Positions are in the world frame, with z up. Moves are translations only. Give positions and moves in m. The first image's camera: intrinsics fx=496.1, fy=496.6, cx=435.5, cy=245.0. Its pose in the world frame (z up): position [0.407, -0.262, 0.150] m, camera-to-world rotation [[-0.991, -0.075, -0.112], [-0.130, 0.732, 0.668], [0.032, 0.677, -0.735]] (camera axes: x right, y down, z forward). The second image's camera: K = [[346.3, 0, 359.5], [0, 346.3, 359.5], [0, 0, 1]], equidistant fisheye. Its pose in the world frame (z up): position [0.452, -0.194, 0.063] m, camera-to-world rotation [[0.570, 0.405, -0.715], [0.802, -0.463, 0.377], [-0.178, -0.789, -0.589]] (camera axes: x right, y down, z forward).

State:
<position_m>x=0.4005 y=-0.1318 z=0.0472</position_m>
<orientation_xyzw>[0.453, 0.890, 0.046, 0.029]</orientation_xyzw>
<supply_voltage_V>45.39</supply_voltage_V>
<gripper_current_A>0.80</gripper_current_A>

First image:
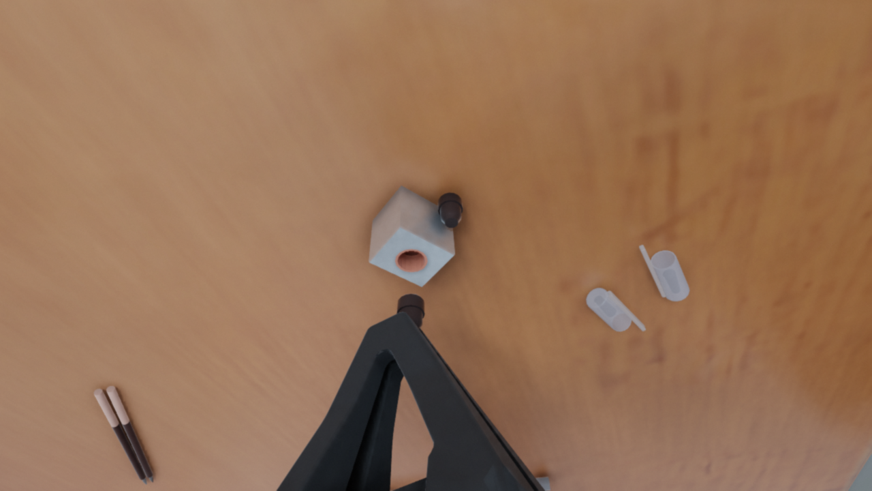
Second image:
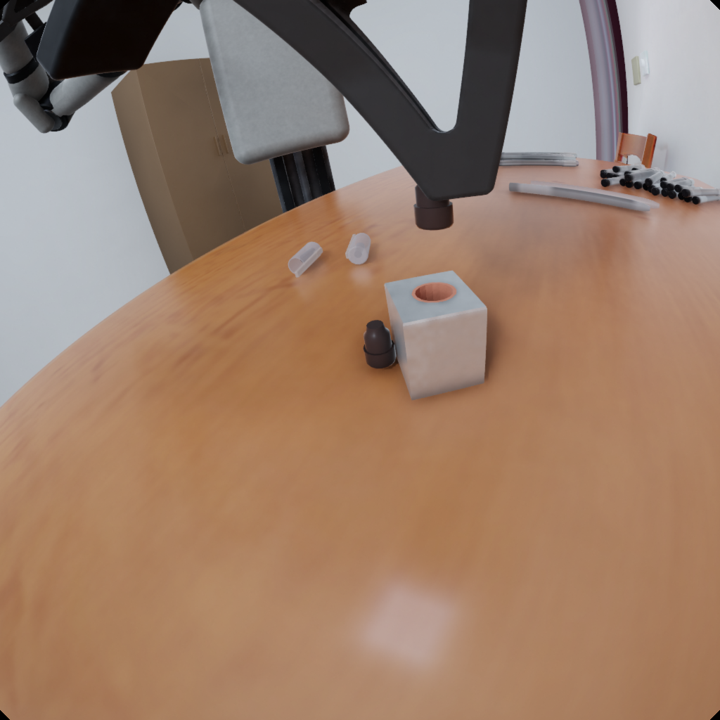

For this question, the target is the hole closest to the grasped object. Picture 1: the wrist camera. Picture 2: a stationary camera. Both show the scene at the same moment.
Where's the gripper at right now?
x=0.4005 y=-0.1318 z=0.0472

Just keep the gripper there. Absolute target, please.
x=0.4005 y=-0.1318 z=0.0472

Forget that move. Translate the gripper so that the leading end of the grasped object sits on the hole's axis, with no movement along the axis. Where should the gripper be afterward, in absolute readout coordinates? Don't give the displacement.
x=0.4007 y=-0.1344 z=0.0472
